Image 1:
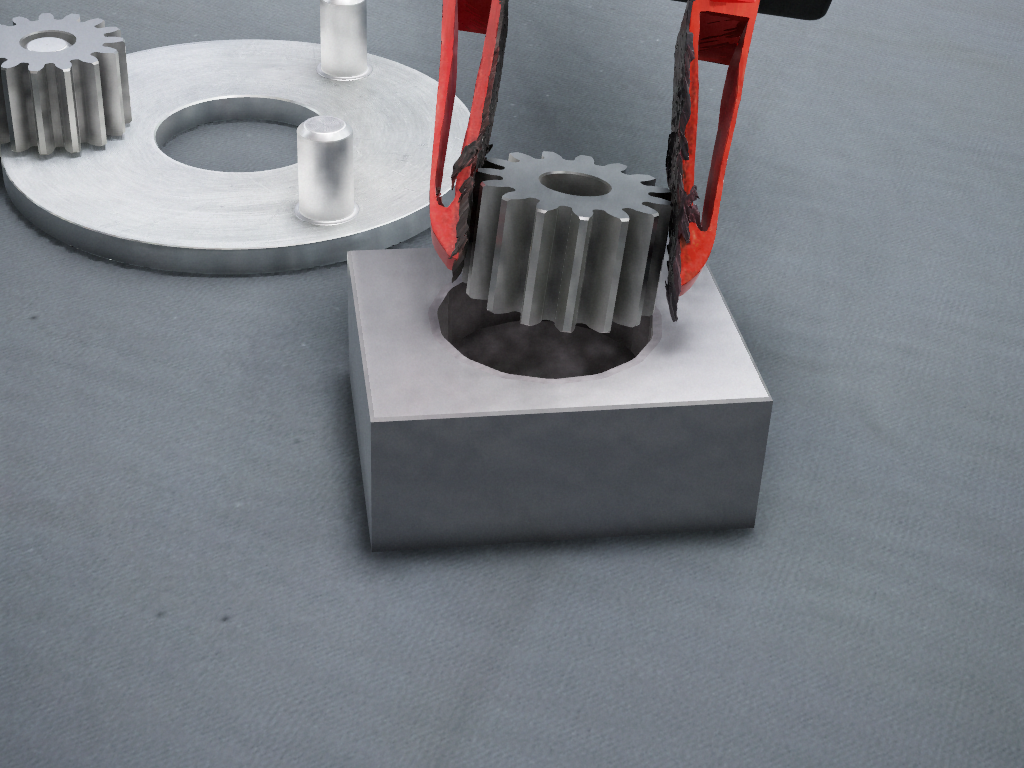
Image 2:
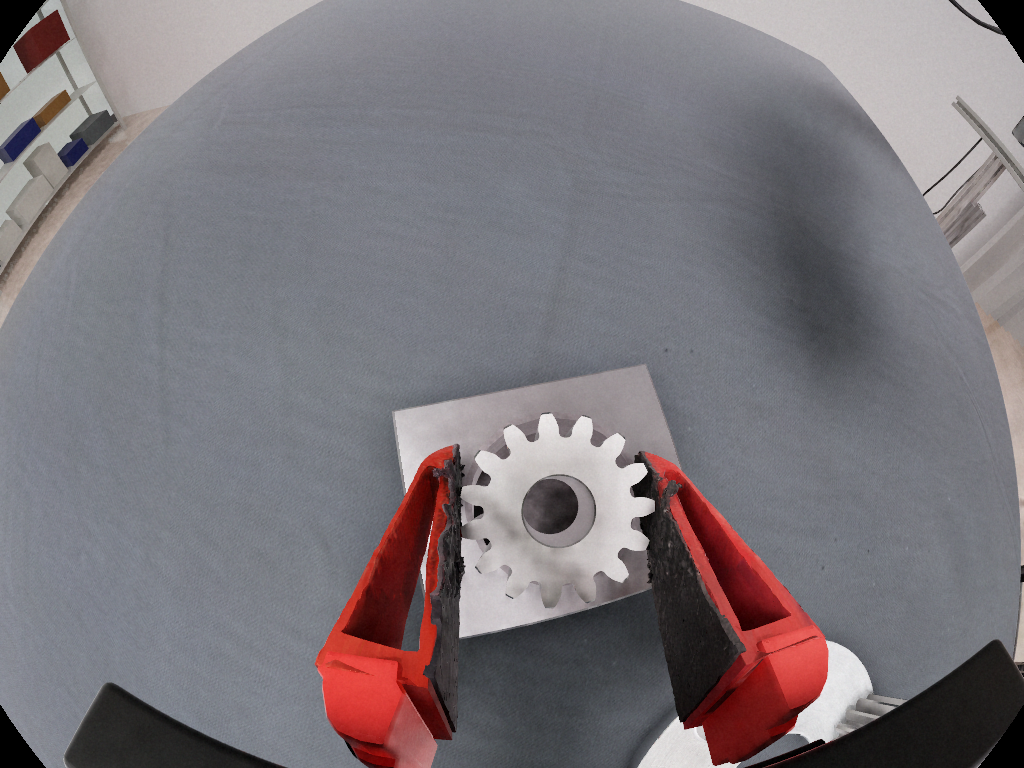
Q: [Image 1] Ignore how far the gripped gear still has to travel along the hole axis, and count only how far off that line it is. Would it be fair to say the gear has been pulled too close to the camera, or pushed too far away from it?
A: pushed

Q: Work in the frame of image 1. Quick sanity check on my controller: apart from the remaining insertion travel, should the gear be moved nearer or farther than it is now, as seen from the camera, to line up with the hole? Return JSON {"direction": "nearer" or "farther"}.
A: {"direction": "nearer"}

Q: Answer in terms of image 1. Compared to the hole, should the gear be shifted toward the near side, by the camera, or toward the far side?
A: Toward the near side, 3.3 mm.

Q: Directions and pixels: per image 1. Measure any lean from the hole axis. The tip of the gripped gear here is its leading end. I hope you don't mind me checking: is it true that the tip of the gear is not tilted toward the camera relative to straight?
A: No

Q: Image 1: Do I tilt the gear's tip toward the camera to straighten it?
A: No.

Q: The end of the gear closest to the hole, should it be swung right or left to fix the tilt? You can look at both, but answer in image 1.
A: It should be swung right.

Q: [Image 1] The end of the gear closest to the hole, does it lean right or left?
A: It leans left.

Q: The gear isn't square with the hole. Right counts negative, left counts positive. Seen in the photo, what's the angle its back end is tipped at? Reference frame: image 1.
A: -5°

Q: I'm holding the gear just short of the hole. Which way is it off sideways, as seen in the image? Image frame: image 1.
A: Right.
